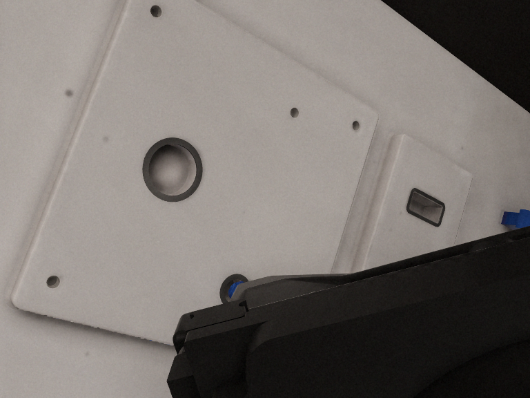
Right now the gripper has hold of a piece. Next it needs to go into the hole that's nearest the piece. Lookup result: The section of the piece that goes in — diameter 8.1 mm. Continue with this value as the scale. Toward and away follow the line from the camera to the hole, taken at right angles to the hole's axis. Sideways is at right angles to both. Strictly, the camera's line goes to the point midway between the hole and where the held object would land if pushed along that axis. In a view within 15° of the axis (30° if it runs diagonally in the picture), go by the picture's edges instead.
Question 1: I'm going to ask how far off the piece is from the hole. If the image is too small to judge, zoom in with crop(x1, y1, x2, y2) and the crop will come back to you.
crop(200, 260, 300, 360)
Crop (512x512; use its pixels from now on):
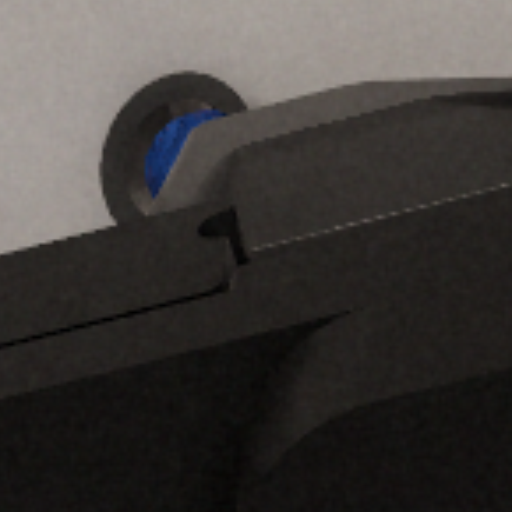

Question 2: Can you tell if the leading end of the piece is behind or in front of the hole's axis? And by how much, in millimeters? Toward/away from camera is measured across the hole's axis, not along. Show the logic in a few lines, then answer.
Leading end at (202, 165), hole at (180, 161)
Gap along the axis ≈ 3.4 mm
Pushed straight in, it lands at (179, 156)
Its miss has a component of 3.4 px toward the viewer
Scale that way ≈ 12.27 px/mm
Offset = 3.4 / 12.27 = 0.3 mm
Answer: in front, 0.3 mm

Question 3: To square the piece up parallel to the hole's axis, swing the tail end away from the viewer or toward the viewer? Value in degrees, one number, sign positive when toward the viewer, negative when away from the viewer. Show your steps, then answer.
If it were straight, the piece would be seen about 32° from end-on
It's seen about 20° from end-on
Its tail end leans 32 - 20 = 12° toward the viewer, so its leading end points away from the viewer
Answer: -12

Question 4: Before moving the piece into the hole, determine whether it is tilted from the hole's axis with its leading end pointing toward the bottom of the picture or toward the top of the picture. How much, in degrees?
up, 7 degrees

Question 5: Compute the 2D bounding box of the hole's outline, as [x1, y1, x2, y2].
[124, 98, 235, 224]

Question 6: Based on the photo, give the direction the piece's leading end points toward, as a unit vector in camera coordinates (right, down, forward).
[-0.29, -0.07, 0.95]
